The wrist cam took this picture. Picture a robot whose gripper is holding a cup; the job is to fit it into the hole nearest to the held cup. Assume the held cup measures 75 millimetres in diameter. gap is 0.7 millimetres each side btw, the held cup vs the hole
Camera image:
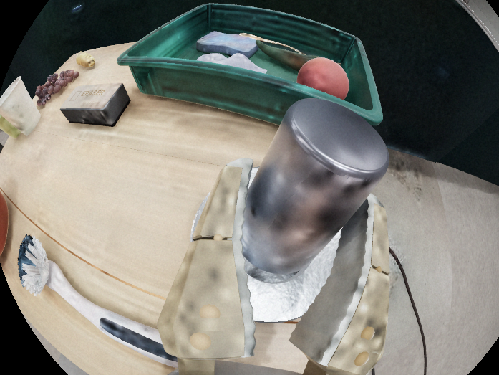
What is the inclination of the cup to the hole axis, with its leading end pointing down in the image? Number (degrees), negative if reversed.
12

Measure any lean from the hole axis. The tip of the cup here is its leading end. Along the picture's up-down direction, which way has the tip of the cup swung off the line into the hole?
Downward

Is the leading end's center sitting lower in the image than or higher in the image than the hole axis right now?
Higher

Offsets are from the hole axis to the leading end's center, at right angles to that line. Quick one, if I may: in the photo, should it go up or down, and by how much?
Down, 8.0 mm

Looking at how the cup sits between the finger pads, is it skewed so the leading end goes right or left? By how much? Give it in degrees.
Left, 2°

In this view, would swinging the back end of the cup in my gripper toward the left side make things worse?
No

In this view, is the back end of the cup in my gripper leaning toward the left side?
No

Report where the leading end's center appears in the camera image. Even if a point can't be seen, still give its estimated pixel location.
(279, 229)

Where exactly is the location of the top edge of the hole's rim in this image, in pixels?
(274, 200)

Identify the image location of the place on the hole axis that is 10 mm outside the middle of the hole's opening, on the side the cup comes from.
(277, 239)

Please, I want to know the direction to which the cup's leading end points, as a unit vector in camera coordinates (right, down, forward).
[-0.21, 0.60, 0.77]

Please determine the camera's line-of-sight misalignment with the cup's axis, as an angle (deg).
27°

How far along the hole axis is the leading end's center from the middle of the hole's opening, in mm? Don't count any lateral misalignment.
Can't tell exactly when looking along the axis: roughly 13 to 32 mm. A look from the side would help.

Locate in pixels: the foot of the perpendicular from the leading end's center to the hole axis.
(278, 238)

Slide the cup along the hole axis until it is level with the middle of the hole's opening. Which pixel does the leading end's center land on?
(275, 232)
